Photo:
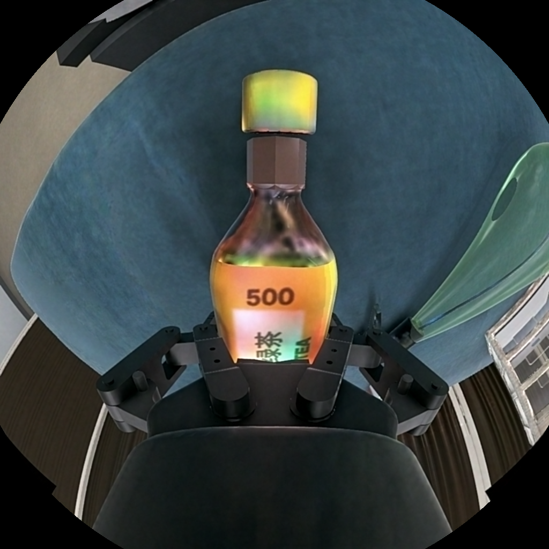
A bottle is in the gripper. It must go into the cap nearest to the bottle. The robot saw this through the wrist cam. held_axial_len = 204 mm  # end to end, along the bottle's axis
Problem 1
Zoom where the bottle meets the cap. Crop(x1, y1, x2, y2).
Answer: crop(150, 70, 410, 330)
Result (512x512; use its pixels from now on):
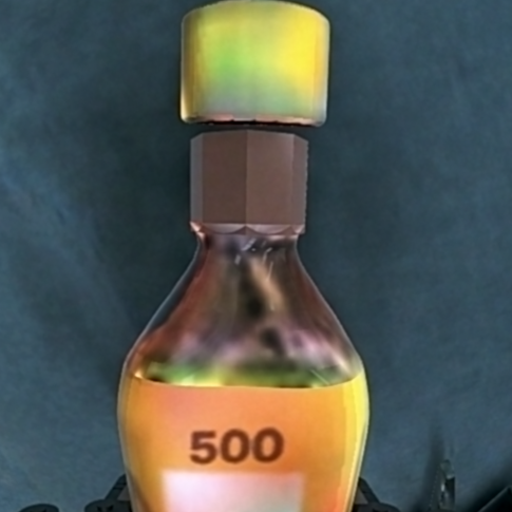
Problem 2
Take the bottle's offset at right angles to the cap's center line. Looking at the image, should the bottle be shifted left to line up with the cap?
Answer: No
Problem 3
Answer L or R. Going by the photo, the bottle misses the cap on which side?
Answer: L
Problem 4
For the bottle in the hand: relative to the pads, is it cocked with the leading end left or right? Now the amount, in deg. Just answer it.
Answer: 0 deg
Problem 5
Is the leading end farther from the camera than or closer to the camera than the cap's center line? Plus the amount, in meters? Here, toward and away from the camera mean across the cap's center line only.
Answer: Can't tell exactly from this view: probably between 0.0040 m closer and 0.0250 m farther. A closer look or another angle would help.
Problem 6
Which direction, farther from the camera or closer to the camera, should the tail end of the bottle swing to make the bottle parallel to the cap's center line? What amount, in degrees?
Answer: Farther, 8 deg
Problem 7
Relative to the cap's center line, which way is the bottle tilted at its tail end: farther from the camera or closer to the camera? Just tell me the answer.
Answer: Closer
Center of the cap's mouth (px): [253, 122]
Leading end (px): [249, 138]
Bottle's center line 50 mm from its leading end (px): [245, 334]
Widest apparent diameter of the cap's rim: 126 px
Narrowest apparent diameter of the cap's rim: 5 px
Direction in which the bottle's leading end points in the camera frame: [0.02, -0.89, -0.46]
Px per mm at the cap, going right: 4.3
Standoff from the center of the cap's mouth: 0.0040 m
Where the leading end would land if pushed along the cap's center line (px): [249, 122]
